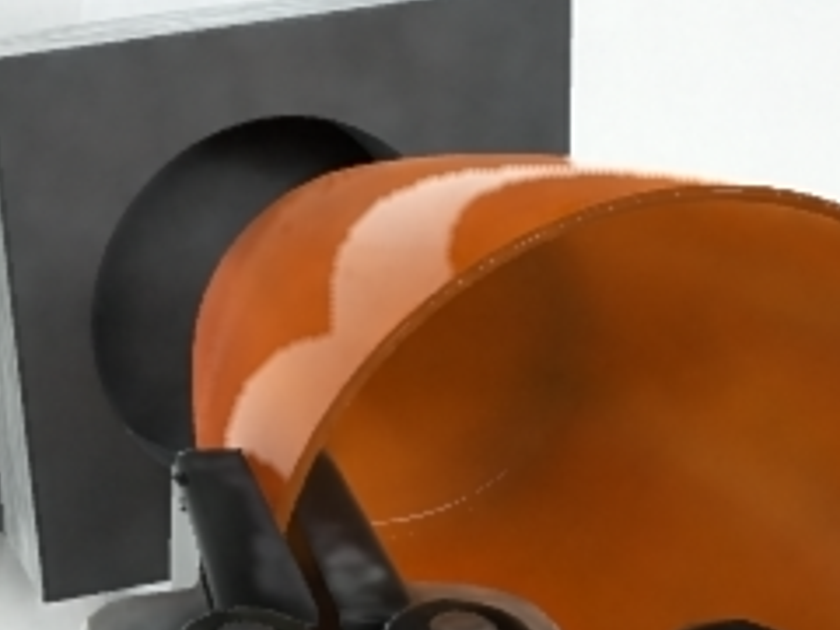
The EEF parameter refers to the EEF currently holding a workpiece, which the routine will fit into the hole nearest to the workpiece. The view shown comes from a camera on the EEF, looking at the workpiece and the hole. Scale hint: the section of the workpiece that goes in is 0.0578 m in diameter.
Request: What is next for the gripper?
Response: Swing the workpiece's back end 2 degrees right and 4 degrees up in the image, pivoting on its leading end. Shift the workpiece 2.8 mm left and 2.2 mm down in the image. Then push it straight in.
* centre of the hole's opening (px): (277, 311)
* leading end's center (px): (363, 337)
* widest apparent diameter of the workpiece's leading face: 363 px
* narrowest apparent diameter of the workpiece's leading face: 315 px
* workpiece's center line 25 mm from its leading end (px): (432, 398)
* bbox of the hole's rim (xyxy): [91, 116, 458, 491]
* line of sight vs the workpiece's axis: 27 degrees
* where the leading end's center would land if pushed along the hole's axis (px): (295, 296)
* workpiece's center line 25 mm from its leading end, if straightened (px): (440, 385)
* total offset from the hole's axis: 3.5 mm
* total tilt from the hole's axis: 4 degrees
